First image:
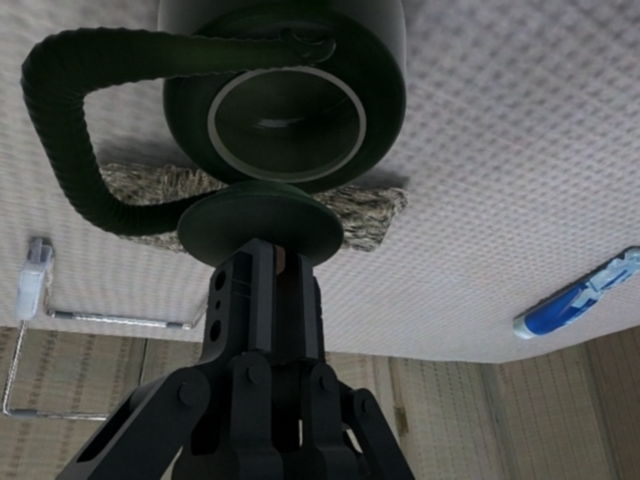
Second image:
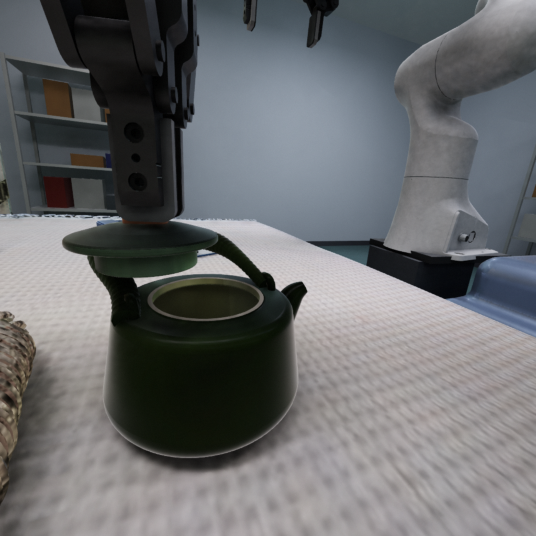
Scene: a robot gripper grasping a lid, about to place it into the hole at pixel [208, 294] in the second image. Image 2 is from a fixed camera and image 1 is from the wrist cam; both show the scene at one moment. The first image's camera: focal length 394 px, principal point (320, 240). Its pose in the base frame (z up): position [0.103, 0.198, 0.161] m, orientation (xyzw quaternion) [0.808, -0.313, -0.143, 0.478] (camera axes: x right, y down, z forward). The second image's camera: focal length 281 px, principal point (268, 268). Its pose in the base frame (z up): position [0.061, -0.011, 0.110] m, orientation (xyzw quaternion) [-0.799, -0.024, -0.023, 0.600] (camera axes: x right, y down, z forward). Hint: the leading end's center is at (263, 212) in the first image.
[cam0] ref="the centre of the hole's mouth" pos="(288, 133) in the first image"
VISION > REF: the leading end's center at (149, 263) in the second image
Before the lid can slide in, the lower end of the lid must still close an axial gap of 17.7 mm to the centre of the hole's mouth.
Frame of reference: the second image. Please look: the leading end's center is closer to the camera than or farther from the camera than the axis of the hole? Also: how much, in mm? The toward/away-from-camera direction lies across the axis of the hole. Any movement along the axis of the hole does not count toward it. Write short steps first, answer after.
The second image: leading end at (149, 263), hole at (208, 294)
The first image: leading end at (263, 212), hole at (288, 133)
Let g be the gap along the axis, d the offset away from the second image's camera, and s the offset to the right in the second image
s ≈ -26.2 mm
In the second image it looks 14.5 mm out along the axis: 0.93 g + 0.37 d + 0.04 s = 14.5
In the first image it looks -10.8 mm across the axis (right is positive): -0.87 d + 0.5 s = -10.8
Solving: g = 17.8 mm, d = -2.6 mm
Answer: closer, 2.6 mm
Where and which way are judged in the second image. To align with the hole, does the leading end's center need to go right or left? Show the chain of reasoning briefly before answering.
Leading end at (149, 263), hole at (208, 294)
Gap along the axis ≈ 17.7 mm
Pushed straight in, it lands at (151, 299)
Its miss has a component of 56.4 px left
Scale that way ≈ 2.15 px/mm
Offset = 56.4 / 2.15 = 26.2 mm
Answer: right
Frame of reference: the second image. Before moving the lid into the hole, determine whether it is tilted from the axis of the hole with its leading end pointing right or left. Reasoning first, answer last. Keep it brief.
Leading end at (149, 263)
10 mm back along its center line: (147, 241)
If it were straight, that would be at (148, 241)
The difference has a component of 0.7 px left
At about 2.45 px/mm, that's 0.7 / 2.45 = 0.3 mm
Its back end leans asin(0.3 / 10) = 2° that way, so its leading end points right
Answer: right
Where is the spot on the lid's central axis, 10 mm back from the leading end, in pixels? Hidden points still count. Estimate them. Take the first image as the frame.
(263, 235)
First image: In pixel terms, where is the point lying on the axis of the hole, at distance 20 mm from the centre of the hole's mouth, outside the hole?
(290, 177)
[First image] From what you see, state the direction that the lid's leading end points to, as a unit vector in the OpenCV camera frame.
[-0.05, -0.87, 0.48]
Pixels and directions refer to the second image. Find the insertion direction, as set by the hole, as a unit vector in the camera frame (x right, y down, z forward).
[-0.07, 0.96, 0.28]
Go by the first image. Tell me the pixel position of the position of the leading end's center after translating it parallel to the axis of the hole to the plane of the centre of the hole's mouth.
(263, 177)
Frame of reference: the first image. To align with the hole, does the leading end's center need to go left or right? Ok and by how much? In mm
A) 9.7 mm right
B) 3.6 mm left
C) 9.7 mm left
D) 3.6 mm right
A
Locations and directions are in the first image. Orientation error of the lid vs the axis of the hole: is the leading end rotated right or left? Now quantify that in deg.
right, 1 degree
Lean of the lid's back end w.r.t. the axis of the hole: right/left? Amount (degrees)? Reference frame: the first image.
left, 1 degree
